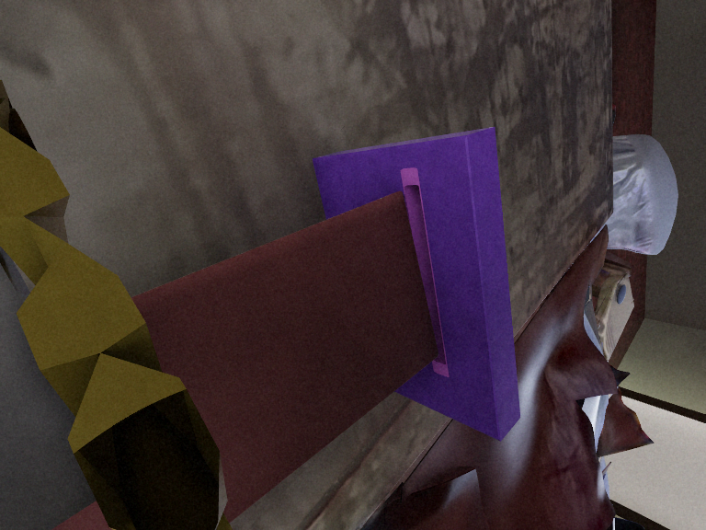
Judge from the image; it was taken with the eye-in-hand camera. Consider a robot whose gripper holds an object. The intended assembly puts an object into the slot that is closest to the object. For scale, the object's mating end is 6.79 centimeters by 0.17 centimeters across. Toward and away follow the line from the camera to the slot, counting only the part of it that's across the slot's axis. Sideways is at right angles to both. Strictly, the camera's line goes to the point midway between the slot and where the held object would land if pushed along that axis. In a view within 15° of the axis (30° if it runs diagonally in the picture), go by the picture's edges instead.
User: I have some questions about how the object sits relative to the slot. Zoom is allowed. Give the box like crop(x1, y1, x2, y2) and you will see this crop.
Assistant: crop(200, 110, 520, 430)
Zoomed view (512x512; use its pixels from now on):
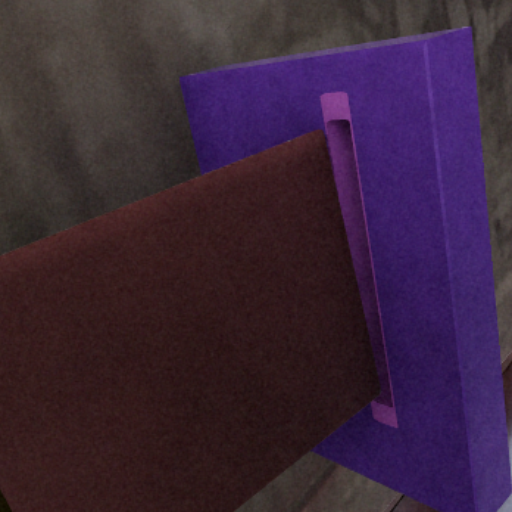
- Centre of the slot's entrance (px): (361, 272)
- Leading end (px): (354, 268)
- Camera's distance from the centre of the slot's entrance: 15.5 cm
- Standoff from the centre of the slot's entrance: 0.0013 m
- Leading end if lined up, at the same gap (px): (358, 275)
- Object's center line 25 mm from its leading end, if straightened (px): (280, 313)
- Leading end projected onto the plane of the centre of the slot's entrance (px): (357, 266)
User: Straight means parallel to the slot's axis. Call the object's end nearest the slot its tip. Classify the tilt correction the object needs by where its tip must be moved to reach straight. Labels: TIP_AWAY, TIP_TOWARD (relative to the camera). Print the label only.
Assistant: TIP_AWAY
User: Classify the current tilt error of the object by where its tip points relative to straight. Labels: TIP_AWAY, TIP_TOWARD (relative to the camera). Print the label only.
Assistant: TIP_TOWARD
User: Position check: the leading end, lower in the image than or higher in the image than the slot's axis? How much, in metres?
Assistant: 0.0017 m higher
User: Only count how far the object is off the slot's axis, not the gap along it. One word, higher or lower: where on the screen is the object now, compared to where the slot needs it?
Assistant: higher
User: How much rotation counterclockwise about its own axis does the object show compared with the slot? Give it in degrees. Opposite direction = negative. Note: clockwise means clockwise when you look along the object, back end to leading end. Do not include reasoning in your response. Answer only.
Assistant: 2
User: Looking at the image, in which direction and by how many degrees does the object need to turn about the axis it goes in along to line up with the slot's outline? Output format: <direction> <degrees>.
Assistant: clockwise 2
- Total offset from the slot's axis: 0.0017 m
